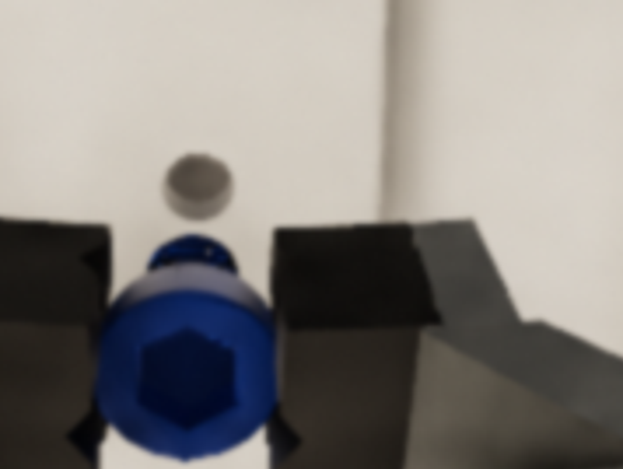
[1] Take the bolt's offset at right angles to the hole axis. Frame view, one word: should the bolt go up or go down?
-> down
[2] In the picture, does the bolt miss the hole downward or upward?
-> It misses upward in the picture.
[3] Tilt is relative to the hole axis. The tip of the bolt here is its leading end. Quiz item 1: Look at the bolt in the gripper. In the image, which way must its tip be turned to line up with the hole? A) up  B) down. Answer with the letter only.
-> A
